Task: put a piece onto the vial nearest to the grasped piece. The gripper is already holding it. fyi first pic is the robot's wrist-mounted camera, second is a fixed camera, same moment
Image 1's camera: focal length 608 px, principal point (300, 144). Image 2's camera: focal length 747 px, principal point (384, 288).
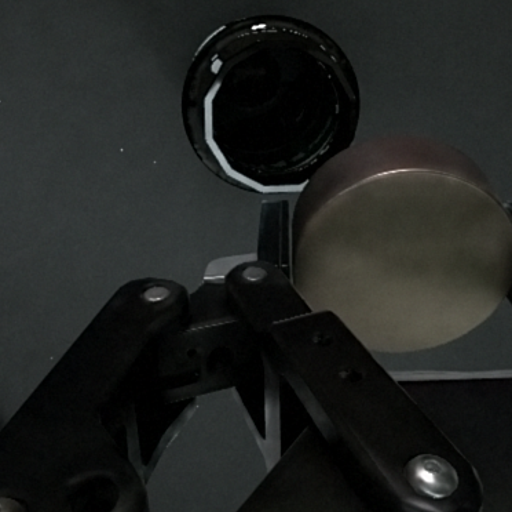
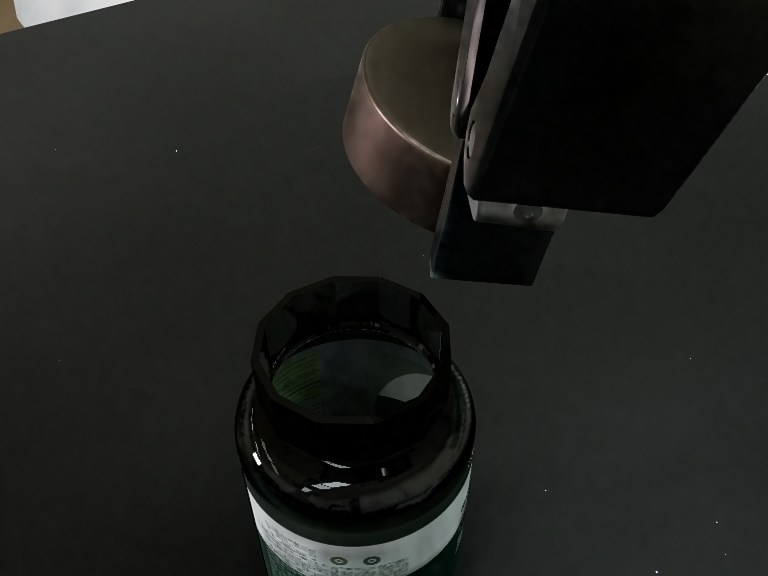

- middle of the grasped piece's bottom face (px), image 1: (393, 226)
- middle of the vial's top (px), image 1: (281, 118)
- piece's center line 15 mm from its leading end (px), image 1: (403, 261)
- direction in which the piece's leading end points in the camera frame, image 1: [-0.02, -0.46, 0.89]
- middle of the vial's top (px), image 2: (351, 342)
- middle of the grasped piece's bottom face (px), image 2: (457, 155)
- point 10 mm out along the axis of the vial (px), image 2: (350, 313)
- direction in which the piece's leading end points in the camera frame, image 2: [-0.27, 0.61, 0.75]
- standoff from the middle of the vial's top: 36.0 mm
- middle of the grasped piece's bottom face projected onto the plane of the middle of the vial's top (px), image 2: (448, 271)
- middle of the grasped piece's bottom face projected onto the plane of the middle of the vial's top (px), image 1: (360, 190)

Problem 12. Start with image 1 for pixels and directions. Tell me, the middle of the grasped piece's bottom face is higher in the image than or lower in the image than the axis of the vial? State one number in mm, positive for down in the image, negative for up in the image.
+24.1

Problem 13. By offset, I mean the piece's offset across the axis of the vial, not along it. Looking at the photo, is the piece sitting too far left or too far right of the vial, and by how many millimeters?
Too far right, 25.6 mm

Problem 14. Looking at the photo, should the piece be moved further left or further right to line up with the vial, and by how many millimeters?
Further left, 25.6 mm

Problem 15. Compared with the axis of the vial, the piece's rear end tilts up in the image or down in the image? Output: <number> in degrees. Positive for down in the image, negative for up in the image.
+16

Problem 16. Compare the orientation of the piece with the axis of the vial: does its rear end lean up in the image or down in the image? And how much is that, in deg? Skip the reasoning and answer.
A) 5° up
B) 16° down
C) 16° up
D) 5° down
B

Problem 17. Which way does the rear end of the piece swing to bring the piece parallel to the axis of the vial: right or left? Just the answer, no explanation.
right

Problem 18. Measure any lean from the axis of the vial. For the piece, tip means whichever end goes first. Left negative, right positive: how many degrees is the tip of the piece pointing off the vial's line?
7°

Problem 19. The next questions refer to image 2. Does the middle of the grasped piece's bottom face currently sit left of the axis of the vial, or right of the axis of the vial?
right
